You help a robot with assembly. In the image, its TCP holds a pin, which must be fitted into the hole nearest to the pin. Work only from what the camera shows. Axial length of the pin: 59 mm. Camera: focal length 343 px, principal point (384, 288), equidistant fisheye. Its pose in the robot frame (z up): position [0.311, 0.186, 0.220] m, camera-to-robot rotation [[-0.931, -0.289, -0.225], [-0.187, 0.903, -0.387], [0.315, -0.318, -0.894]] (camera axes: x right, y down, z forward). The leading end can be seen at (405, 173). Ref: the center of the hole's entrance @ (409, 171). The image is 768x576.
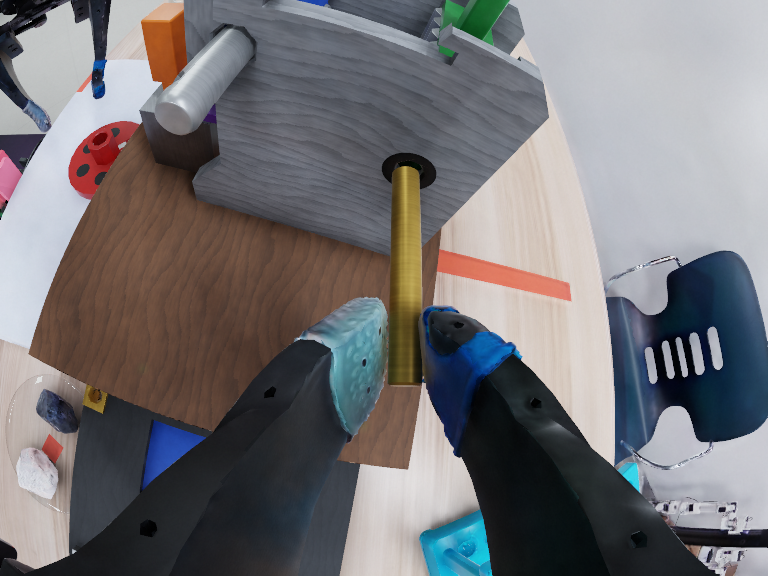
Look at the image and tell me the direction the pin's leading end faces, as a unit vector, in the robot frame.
[0.17, -0.99, 0.01]
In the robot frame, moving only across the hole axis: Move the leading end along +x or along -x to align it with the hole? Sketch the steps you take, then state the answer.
Move right ≈ 1.0 mm, along [-0.97, 0.00, 0.24]
Move to the far side ≈ 8.3 mm, along [-0.24, -0.01, -0.97]
x: 1.0 × -0.97 + 8.3 × -0.24 = -3.0 mm
=> -x
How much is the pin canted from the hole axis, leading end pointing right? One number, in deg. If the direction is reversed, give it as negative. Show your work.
Leading end at (405, 173)
50 mm back along its center line: (405, 346)
If it were straight, that would be at (370, 340)
The difference has a component of 36.1 px right
At about 4.33 px/mm, that's 36.1 / 4.33 = 8.3 mm
Its back end leans asin(8.3 / 50) = 10° that way, so its leading end points left
=> -10
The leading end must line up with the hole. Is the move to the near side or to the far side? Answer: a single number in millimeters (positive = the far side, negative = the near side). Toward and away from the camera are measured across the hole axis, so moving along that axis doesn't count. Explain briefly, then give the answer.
Leading end at (405, 173), hole at (409, 171)
Gap along the axis ≈ 8.4 mm
Pushed straight in, it lands at (409, 154)
Its miss has a component of 17.7 px to the near side
Scale that way ≈ 2.13 px/mm
Offset = 17.7 / 2.13 = 8.3 mm
=> 8.3
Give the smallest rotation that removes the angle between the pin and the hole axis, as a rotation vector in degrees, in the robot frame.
[0, 0, -10]
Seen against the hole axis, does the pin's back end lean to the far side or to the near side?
Far side
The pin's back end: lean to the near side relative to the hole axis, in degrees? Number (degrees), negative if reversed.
-2
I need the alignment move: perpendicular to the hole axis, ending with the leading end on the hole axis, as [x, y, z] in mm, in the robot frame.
[-3.0, -0.1, -7.8]
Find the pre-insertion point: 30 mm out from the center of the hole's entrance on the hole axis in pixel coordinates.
(393, 250)
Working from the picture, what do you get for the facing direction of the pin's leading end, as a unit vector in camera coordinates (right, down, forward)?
[0.03, -0.94, 0.34]
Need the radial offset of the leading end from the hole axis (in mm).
8.3 mm
